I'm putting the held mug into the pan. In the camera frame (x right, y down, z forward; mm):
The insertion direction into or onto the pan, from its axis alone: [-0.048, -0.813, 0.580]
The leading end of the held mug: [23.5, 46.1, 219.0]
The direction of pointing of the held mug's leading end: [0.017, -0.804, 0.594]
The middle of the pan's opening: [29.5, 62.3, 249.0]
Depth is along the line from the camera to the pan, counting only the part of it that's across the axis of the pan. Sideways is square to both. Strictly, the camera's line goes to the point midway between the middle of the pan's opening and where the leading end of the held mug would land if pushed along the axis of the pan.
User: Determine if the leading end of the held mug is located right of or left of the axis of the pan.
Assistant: left
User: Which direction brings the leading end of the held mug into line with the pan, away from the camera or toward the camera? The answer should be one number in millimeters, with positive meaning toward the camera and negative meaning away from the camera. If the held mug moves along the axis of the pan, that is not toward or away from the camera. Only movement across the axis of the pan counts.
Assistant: -34.4
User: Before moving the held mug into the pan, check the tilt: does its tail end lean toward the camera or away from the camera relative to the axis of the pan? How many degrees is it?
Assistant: 1 deg toward
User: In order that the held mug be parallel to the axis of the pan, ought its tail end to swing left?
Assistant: no
